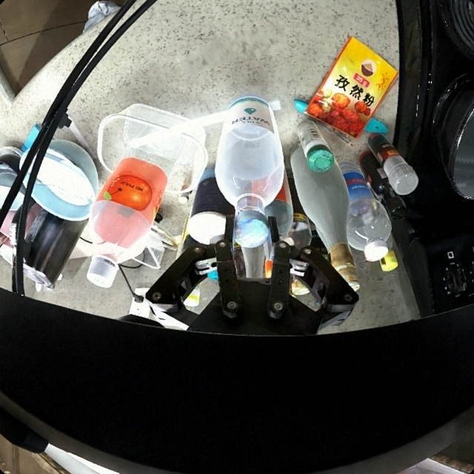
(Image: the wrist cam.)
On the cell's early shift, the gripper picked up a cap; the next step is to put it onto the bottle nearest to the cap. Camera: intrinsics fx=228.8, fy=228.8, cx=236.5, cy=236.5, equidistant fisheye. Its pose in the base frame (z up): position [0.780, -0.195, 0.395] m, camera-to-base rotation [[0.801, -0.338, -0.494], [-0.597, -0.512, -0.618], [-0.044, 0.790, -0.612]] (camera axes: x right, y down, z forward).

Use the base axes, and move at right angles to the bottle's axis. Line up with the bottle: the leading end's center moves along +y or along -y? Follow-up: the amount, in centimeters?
+y, 0.53 cm
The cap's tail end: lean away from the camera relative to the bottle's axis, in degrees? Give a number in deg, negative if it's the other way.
-15
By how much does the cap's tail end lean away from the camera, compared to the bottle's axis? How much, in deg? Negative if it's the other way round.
-15
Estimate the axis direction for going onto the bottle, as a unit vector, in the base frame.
[0.00, 0.00, -1.00]
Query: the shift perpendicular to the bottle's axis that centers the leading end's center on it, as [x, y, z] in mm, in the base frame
[2.4, 5.3, 0.0]
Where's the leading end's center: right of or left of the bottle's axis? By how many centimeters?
Right, 0.10 cm
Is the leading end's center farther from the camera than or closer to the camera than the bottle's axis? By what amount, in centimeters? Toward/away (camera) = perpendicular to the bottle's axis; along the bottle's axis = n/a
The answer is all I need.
Farther, 0.58 cm
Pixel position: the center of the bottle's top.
(249, 216)
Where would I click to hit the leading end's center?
(250, 224)
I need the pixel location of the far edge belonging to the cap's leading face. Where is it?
(250, 239)
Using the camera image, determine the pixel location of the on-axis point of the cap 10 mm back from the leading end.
(250, 231)
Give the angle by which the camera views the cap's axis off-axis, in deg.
34°
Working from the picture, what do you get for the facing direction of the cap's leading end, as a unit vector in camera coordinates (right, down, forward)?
[0.03, -0.60, 0.80]
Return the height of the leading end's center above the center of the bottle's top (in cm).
0.60 cm
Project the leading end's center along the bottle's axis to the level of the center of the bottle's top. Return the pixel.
(250, 220)
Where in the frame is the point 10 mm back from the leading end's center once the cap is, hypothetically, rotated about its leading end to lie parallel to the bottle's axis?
(250, 233)
